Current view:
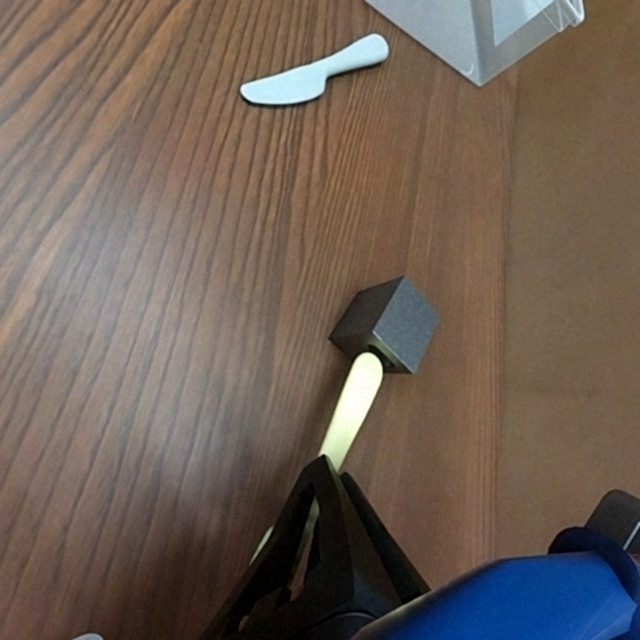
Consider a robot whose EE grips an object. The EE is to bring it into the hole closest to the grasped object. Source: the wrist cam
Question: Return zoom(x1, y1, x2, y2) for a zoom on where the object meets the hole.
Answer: zoom(250, 310, 430, 490)
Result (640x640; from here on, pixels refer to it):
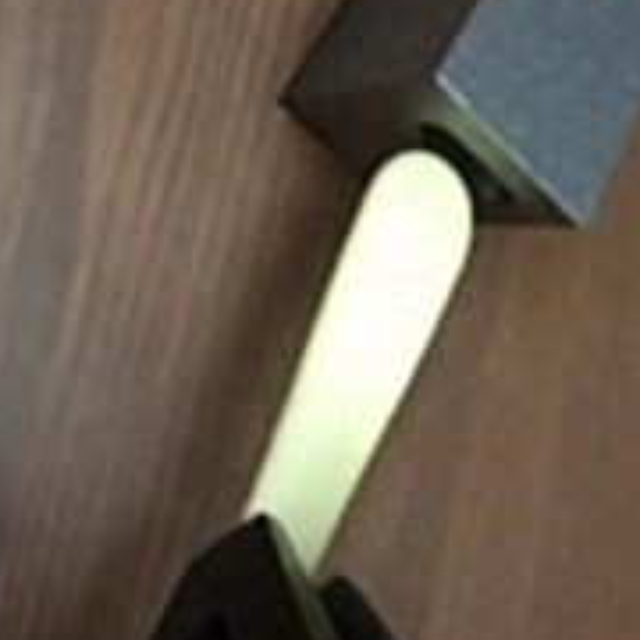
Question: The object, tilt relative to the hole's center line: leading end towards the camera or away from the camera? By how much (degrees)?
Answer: 8° away
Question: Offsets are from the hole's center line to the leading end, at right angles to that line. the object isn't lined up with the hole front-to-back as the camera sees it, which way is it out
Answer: back, away from the camera
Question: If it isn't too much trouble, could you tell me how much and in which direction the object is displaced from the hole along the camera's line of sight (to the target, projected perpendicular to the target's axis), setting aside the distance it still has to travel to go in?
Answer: 5 mm away from the camera
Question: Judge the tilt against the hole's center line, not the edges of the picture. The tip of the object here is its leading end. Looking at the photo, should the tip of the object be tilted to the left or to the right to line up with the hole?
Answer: To the right.
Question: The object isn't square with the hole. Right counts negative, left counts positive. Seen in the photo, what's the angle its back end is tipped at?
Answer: -5°
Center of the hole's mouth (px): [466, 164]
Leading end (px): [440, 166]
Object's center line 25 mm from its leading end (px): [391, 283]
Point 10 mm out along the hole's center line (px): [441, 211]
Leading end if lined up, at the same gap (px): [466, 165]
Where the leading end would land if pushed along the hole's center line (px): [441, 166]
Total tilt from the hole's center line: 9°
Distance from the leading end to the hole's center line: 7 mm
